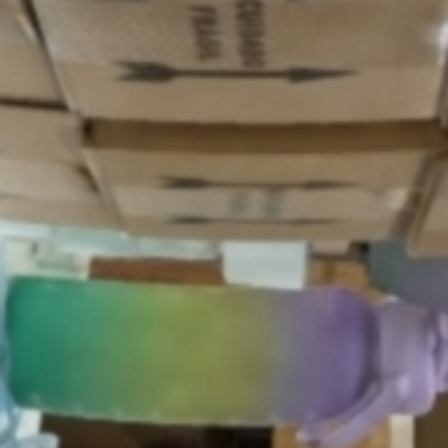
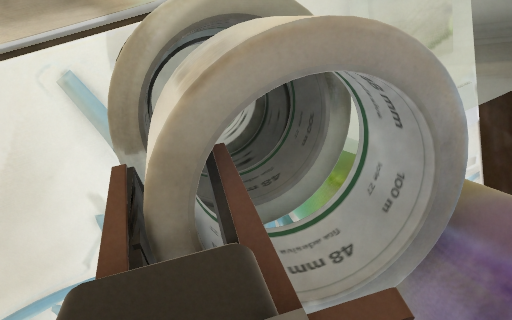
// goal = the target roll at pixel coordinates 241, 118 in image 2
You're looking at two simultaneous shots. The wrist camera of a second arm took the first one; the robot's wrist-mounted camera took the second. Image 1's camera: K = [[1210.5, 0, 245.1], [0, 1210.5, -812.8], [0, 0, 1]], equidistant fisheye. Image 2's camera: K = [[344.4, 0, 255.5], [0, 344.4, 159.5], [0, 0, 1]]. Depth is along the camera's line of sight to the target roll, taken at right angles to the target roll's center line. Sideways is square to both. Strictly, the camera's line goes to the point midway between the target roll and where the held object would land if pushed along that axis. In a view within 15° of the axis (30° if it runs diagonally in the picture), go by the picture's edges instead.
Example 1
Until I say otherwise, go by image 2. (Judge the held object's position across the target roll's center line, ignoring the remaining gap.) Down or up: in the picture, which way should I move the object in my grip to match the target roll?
up
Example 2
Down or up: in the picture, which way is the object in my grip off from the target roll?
down
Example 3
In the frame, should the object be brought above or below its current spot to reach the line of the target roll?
Above
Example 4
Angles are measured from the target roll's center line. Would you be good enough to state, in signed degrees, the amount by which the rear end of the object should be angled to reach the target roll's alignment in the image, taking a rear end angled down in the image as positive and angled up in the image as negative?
-6°
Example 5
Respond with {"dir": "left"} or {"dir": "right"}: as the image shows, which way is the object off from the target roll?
{"dir": "right"}
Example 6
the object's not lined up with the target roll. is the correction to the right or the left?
to the left
